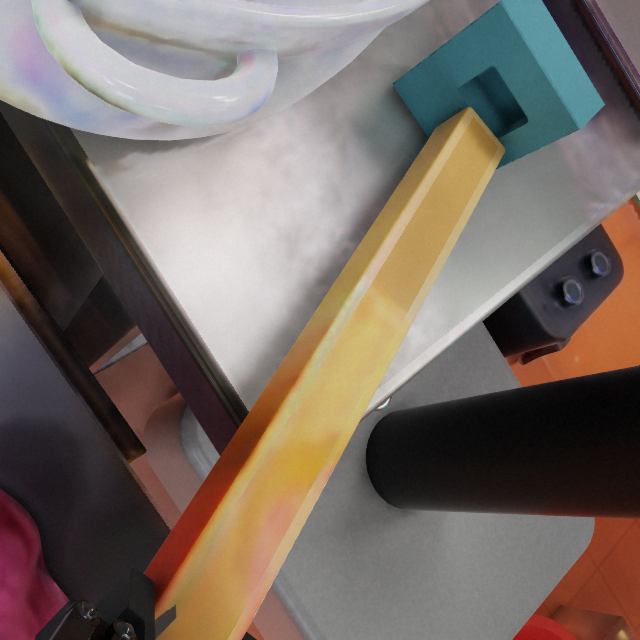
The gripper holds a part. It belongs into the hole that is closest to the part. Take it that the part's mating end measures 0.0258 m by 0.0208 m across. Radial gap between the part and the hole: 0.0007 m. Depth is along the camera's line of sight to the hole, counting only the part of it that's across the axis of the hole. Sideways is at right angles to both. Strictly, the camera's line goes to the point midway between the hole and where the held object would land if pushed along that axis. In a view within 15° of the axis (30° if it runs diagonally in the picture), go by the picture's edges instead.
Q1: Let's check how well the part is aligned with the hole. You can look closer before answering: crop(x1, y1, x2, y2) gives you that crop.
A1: crop(310, 0, 640, 330)
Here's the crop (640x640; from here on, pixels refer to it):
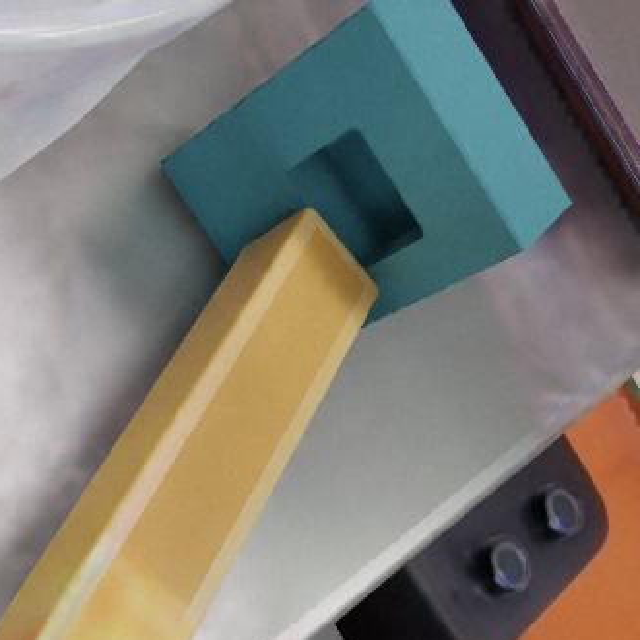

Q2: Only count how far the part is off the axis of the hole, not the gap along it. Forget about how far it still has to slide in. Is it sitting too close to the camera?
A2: No

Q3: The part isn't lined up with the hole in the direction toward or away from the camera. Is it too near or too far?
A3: Too far

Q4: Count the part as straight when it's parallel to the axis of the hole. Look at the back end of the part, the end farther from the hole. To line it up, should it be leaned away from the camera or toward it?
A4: Away

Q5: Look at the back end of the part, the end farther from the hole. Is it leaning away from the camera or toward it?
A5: Toward it

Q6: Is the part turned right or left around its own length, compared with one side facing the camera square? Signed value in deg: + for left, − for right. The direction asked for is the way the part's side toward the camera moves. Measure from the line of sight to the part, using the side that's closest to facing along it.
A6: -24

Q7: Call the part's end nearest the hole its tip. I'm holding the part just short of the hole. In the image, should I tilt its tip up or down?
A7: Down

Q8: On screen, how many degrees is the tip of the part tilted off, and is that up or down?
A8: 11°, up

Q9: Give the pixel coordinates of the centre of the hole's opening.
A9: (354, 203)

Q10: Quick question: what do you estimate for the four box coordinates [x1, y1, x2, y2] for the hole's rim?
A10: [284, 125, 426, 275]

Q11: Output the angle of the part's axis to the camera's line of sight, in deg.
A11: 38

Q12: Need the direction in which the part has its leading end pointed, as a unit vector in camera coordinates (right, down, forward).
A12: [0.45, -0.70, 0.55]

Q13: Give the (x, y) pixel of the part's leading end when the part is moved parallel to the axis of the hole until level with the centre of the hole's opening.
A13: (320, 259)
